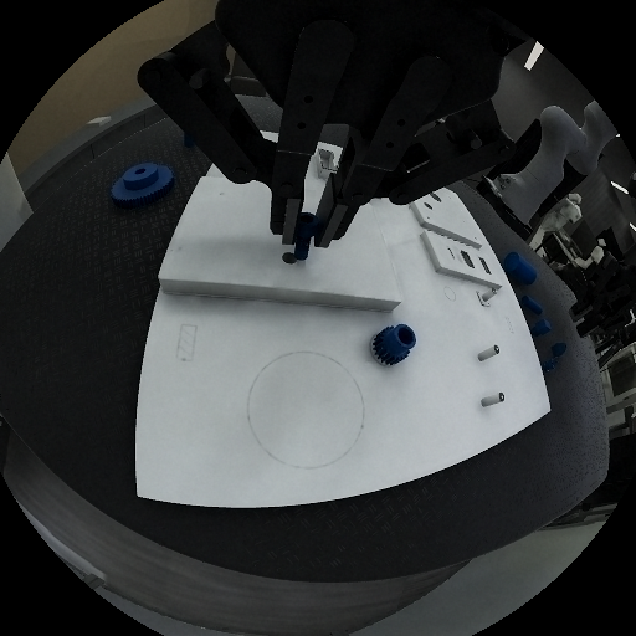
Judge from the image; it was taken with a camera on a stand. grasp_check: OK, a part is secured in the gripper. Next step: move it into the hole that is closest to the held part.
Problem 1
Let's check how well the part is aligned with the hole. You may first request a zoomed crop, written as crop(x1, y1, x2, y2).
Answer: crop(240, 170, 370, 300)
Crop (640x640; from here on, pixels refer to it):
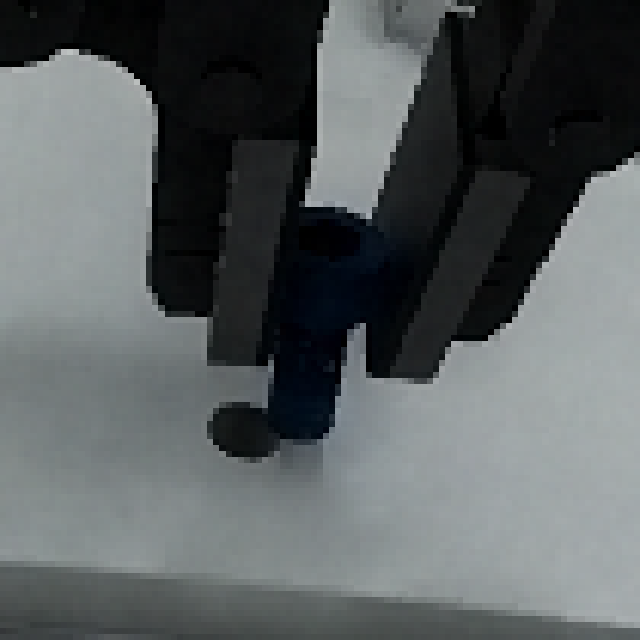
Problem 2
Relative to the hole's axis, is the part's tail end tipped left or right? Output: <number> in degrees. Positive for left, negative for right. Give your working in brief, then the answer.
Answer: Bottom at [299, 421]
20 mm back along its center line: [321, 298]
If it were straight, that would be at [342, 305]
The difference has a component of 22.5 px left
At about 8.99 px/mm, that's 22.5 / 8.99 = 2.5 mm
Its tail end leans asin(2.5 / 20) = 7° that way, so its bottom points right
Answer: 7
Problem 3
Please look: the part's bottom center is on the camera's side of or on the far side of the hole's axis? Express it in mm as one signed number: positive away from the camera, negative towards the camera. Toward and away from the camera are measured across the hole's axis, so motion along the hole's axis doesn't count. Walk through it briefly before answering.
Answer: Bottom at [299, 421], hole at [245, 430]
Gap along the axis ≈ 1.4 mm
Pushed straight in, it lands at [296, 429]
Its miss has a component of 17.5 px away from the camera
Scale that way ≈ 5.87 px/mm
Offset = 17.5 / 5.87 = 3.0 mm
Answer: 3.0
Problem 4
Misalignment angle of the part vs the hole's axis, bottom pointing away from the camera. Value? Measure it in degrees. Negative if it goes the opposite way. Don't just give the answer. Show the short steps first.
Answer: Bottom at [299, 421]
20 mm back along its center line: [321, 298]
If it were straight, that would be at [342, 305]
The difference has a component of 0.9 px away from the camera
At about 5.7 px/mm, that's 0.9 / 5.7 = 0.2 mm
Its tail end leans asin(0.2 / 20) = 1° that way, so its bottom points towards the camera
Answer: -1
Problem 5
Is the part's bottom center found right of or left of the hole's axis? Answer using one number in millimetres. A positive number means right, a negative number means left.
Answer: 5.9
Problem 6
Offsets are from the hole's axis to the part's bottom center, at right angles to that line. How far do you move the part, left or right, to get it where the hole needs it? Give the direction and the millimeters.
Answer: 5.9 mm left
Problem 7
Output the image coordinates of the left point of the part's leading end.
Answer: [266, 413]
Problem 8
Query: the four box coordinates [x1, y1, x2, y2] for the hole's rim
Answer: [209, 403, 281, 458]
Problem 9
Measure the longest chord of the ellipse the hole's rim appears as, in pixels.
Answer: 73 px
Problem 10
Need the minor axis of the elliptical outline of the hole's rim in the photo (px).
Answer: 53 px
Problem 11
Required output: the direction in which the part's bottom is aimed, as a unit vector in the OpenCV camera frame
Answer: [-0.17, 0.50, 0.85]
